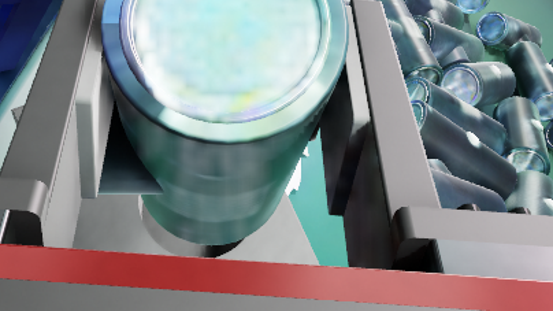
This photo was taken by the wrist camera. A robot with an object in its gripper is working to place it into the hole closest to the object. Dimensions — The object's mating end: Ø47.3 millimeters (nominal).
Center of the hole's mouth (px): [198, 199]
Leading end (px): [211, 172]
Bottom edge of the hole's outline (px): [198, 259]
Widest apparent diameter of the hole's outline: 120 px
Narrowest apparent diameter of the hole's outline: 116 px
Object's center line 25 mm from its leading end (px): [213, 150]
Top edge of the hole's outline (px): [199, 142]
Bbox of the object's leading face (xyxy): [137, 102, 284, 246]
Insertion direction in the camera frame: [-0.04, 0.33, 0.94]
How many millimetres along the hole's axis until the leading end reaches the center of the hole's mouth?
Can't tell exactly when looking along the axis: about 49 to 83 mm. A look from the side would help.
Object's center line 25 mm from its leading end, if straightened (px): [214, 149]
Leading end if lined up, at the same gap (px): [203, 149]
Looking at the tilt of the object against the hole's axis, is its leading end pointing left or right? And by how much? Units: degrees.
1 degree right
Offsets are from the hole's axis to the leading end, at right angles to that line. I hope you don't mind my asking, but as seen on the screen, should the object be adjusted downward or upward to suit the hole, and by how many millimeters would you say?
Upward, 7.5 mm
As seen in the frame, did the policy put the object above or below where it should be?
Below
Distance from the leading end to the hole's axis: 8.0 mm
